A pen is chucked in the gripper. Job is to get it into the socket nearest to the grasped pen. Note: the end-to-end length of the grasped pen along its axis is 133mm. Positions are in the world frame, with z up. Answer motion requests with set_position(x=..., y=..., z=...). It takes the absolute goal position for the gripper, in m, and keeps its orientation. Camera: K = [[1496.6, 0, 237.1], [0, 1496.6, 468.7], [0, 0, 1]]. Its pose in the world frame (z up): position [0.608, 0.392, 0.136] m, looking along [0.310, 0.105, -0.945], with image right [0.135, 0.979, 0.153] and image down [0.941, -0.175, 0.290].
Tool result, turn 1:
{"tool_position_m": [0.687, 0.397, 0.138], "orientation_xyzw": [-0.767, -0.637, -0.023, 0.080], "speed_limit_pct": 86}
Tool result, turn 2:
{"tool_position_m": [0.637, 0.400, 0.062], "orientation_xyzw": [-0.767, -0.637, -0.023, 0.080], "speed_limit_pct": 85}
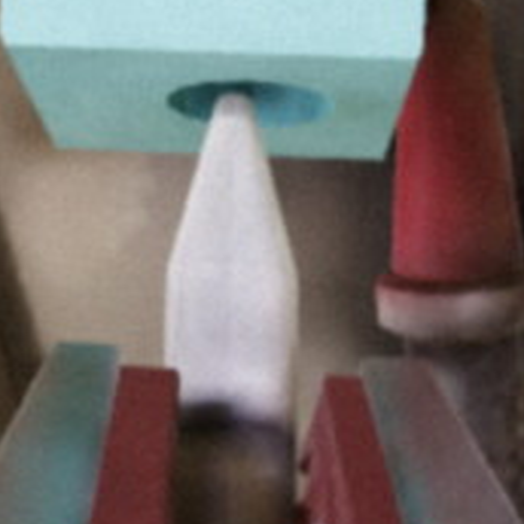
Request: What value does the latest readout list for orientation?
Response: [-0.767, -0.637, -0.023, 0.080]
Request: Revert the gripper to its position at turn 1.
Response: set_position(x=0.687, y=0.397, z=0.138)
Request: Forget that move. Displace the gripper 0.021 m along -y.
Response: set_position(x=0.637, y=0.379, z=0.062)
